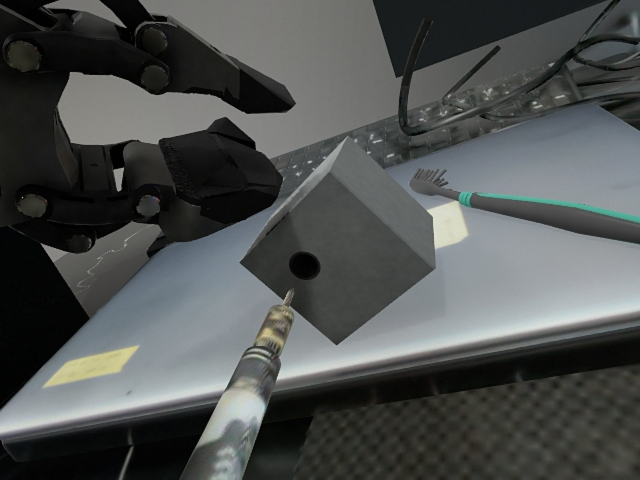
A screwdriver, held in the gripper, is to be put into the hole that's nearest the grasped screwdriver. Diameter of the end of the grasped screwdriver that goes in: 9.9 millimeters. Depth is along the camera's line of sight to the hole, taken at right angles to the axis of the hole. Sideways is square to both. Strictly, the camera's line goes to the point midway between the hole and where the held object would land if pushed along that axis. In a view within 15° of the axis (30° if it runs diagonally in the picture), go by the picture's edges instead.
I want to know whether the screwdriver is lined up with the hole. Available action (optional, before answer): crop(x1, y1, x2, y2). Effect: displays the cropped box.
crop(240, 220, 360, 340)
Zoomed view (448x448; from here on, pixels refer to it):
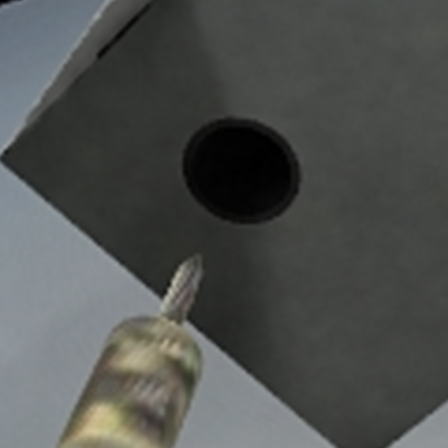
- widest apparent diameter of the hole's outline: 103 px
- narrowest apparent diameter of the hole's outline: 87 px
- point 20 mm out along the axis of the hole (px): (198,270)
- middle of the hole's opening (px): (241,171)
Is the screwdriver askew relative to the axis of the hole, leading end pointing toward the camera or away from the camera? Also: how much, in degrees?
toward, 1.4°
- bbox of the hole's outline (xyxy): [191, 125, 291, 215]
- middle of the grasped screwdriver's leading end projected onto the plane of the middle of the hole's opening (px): (206,235)
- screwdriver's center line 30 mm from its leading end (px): (124,427)
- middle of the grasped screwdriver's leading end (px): (198,253)
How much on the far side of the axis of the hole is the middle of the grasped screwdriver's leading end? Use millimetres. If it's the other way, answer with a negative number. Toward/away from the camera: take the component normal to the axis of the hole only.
+9.3
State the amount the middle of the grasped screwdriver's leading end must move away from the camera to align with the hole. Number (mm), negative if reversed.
-9.3
